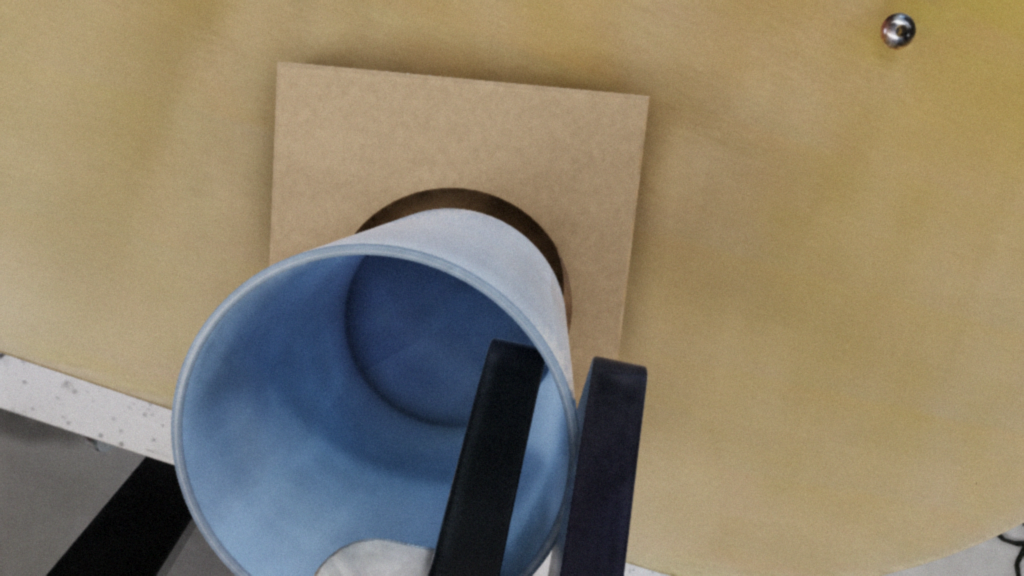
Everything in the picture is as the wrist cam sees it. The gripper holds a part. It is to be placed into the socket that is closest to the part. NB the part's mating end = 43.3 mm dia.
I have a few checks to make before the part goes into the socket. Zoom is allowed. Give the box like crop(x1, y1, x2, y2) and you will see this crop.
crop(250, 60, 750, 560)
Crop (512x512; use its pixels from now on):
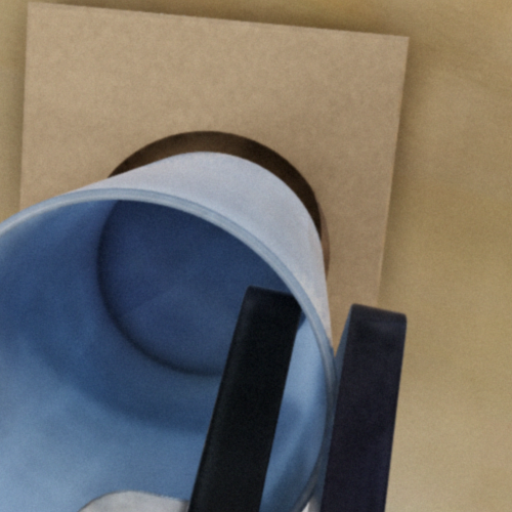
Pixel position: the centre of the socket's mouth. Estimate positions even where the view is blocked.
(206, 254)
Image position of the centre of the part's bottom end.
(207, 266)
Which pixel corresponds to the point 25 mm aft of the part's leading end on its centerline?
(183, 304)
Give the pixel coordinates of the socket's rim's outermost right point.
(330, 253)
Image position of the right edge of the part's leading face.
(324, 269)
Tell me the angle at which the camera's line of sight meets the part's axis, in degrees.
16
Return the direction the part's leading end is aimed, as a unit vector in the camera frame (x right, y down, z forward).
[0.09, -0.20, 0.98]
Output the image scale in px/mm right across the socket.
5.3
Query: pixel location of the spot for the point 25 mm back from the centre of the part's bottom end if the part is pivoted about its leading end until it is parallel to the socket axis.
(205, 307)
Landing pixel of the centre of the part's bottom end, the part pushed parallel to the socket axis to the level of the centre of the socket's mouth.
(208, 255)
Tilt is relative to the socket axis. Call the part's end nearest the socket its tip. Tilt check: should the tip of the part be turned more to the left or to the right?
left
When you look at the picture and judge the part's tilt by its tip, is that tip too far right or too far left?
The tip is too far right.
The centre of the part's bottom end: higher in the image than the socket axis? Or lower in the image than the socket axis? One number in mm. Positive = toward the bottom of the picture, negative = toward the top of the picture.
0.1
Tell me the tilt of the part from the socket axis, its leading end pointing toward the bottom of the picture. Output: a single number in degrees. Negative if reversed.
1
